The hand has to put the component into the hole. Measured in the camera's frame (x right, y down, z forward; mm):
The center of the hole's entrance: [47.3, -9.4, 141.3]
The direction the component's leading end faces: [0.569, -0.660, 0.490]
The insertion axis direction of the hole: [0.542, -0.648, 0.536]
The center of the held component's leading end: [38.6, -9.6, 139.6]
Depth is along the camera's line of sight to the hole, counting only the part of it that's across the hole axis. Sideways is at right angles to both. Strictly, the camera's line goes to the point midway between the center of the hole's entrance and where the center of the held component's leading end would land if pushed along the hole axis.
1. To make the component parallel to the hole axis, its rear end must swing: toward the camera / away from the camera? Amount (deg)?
3° toward
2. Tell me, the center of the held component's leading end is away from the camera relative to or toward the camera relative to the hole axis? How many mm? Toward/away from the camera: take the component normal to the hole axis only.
0.3 mm toward
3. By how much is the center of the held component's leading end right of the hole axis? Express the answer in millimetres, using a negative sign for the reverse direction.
-6.9
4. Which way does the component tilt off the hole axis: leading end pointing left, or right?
right
